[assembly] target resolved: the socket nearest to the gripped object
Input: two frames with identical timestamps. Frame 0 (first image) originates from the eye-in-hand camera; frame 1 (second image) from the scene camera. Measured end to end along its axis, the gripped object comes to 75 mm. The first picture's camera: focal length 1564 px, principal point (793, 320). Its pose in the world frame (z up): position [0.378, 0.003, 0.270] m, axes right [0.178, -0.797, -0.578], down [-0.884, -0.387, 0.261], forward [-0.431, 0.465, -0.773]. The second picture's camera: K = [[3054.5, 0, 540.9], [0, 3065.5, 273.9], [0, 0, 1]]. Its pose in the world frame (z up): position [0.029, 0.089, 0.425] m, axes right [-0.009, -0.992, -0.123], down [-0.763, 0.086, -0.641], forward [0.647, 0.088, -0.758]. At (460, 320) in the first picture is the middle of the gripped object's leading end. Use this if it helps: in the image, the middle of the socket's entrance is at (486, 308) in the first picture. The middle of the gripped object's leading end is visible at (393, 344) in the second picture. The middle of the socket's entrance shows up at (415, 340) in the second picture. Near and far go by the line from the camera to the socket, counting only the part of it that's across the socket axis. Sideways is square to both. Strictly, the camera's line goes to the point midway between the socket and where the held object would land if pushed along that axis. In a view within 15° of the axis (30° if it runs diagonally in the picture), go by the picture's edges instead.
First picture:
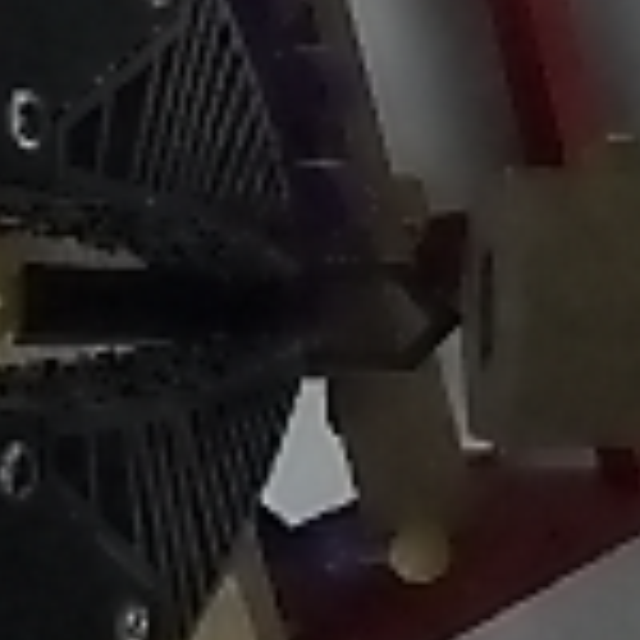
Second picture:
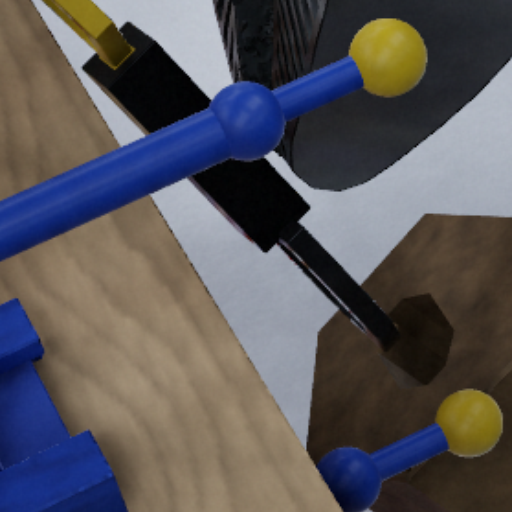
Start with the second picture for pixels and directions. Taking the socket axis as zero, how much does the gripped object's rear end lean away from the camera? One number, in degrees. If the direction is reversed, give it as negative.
-1
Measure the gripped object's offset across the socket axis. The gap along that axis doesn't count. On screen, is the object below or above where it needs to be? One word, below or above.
below
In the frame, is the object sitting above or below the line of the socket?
Below
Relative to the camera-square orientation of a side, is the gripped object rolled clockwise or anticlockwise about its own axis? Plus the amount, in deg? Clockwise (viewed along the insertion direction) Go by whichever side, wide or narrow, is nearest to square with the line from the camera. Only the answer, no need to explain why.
anticlockwise, 4°
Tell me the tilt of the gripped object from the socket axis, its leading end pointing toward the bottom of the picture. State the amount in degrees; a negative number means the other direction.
9
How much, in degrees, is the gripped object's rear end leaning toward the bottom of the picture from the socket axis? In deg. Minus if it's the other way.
-9
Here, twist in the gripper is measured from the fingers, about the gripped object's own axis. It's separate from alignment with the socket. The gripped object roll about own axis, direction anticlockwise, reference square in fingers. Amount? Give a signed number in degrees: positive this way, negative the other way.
11
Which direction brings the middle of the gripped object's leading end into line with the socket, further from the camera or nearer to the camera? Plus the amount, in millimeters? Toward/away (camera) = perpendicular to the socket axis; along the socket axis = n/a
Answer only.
further, 1 mm
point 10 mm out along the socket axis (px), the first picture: (414, 306)
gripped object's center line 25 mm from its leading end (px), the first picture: (279, 313)
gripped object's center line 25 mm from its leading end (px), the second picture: (276, 221)
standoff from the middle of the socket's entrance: 3 mm
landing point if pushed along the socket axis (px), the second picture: (410, 356)
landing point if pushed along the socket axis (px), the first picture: (483, 320)
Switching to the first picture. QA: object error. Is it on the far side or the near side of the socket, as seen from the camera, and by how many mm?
Far side, 2 mm
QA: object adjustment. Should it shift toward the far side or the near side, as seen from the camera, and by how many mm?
Near side, 2 mm
